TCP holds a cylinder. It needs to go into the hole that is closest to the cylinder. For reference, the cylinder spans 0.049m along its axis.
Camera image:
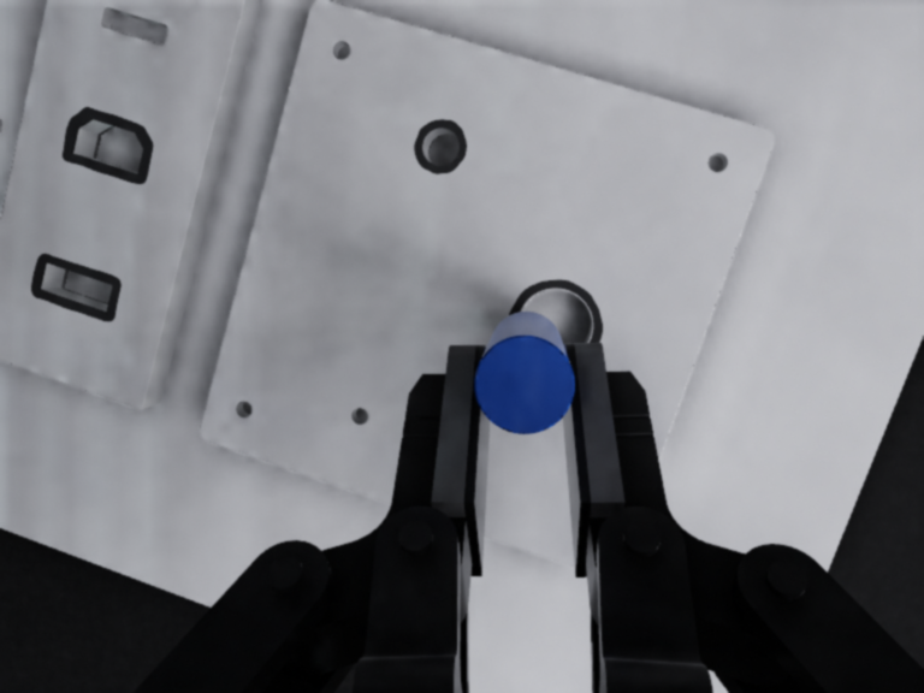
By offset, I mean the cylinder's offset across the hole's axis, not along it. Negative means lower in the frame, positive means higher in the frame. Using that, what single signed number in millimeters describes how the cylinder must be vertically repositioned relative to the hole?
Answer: +4.2 mm
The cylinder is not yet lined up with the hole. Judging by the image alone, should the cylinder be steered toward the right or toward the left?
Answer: Toward the right
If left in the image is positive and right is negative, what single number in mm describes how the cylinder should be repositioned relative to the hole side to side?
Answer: -6.3 mm
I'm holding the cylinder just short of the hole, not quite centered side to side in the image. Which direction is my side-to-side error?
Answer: Leftward.
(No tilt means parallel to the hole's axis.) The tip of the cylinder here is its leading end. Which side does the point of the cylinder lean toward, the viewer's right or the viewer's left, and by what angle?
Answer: The viewer's left, 3°
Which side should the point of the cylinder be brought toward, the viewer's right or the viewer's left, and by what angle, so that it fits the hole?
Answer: The viewer's right, 3°
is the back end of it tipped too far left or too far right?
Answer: right
